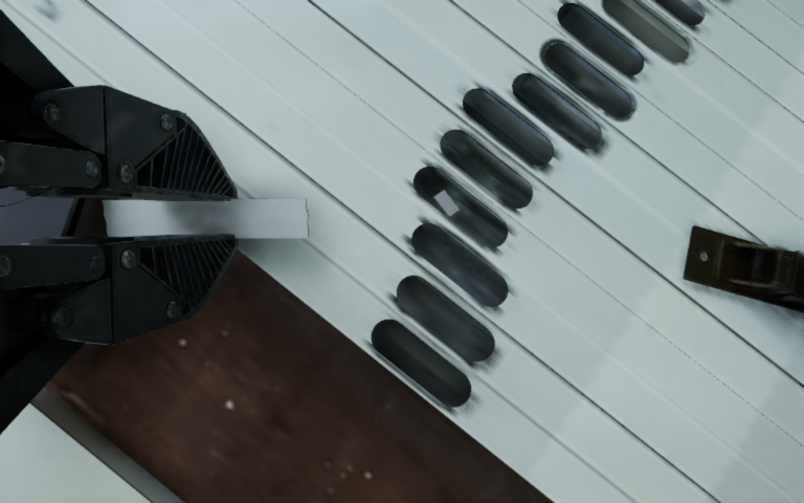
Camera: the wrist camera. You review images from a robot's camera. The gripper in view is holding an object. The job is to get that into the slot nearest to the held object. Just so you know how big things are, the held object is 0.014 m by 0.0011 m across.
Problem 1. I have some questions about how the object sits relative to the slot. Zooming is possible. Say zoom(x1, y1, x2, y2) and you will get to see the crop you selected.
zoom(30, 120, 240, 330)
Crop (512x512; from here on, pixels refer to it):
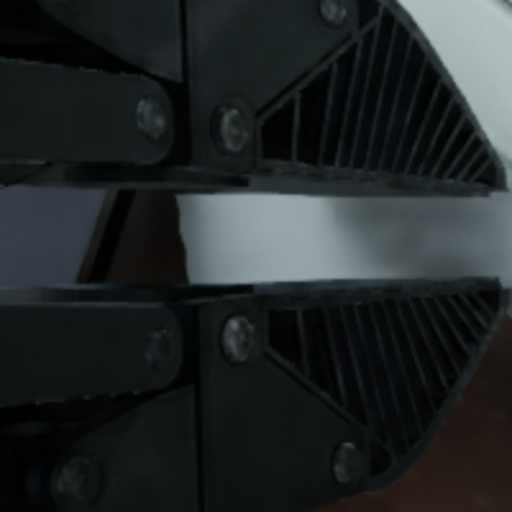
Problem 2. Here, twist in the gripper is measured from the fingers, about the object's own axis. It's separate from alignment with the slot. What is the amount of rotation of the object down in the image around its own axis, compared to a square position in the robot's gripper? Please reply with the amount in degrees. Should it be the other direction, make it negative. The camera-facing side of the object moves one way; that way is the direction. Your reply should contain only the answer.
11
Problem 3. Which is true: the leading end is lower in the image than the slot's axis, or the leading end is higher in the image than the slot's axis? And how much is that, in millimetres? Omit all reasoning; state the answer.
higher, 1.2 mm
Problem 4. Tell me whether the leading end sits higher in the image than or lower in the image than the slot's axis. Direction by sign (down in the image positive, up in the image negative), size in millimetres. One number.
-1.2
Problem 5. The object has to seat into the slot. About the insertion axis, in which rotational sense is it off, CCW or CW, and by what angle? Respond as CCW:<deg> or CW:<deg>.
CCW:25
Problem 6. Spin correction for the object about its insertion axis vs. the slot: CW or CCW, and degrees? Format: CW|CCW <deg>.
CW 25
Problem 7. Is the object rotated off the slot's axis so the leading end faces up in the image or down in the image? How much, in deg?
down, 12°
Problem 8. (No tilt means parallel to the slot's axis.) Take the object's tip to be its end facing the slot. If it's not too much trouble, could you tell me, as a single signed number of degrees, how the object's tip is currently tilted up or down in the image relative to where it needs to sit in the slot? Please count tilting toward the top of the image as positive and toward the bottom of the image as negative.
-12°
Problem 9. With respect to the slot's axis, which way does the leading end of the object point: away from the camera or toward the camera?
away
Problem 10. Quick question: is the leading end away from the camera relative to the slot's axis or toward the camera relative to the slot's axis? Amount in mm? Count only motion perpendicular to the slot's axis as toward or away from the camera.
away, 9.2 mm
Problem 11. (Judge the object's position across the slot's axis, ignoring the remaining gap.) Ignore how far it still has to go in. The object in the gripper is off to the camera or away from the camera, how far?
Away from the camera, 9.2 mm.
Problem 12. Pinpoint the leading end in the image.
(183,240)
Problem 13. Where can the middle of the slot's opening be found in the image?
(112,232)
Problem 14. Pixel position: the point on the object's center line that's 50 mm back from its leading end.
(506,239)
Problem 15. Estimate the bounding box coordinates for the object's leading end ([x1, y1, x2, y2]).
[173, 193, 193, 287]
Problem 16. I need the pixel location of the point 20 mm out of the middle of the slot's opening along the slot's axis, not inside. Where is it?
(254,265)
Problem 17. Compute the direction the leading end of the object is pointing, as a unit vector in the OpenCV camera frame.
[-0.99, 0.00, 0.10]
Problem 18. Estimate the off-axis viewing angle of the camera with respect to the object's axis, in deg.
55°
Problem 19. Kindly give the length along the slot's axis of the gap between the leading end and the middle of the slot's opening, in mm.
5.2 mm
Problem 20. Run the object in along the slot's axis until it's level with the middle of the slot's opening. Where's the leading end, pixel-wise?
(148,232)
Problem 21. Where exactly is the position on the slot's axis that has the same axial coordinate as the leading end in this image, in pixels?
(150,241)
